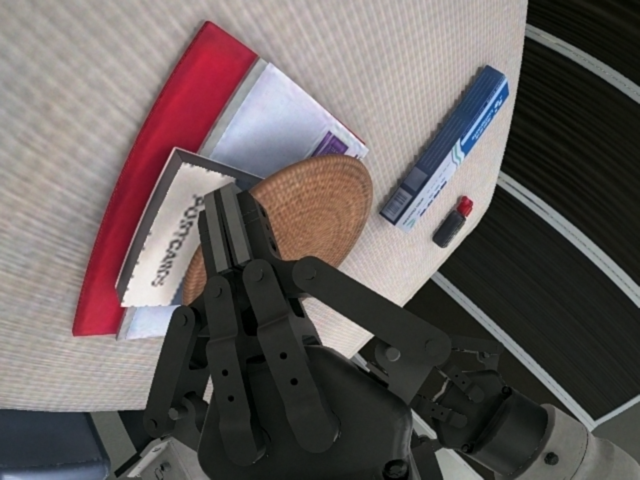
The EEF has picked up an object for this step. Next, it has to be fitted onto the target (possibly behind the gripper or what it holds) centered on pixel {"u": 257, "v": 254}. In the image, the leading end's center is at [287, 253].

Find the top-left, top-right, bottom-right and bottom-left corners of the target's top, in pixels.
[183, 160], [355, 218], [295, 299], [119, 307]
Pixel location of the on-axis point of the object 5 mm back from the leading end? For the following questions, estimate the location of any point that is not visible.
[292, 258]
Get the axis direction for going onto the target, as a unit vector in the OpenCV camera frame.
[-0.63, -0.61, 0.47]
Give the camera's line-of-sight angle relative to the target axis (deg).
56°
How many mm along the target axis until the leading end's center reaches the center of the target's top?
9.9 mm
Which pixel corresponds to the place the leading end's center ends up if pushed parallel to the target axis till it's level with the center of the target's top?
[279, 244]
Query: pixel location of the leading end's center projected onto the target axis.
[265, 264]
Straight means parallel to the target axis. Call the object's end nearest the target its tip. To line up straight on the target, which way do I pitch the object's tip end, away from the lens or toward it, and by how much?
Away from the lens, 3°
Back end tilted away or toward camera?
away
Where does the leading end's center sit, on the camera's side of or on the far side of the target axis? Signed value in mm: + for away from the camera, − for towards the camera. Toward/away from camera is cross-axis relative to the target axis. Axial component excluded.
8.8
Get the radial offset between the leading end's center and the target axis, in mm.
18.3 mm
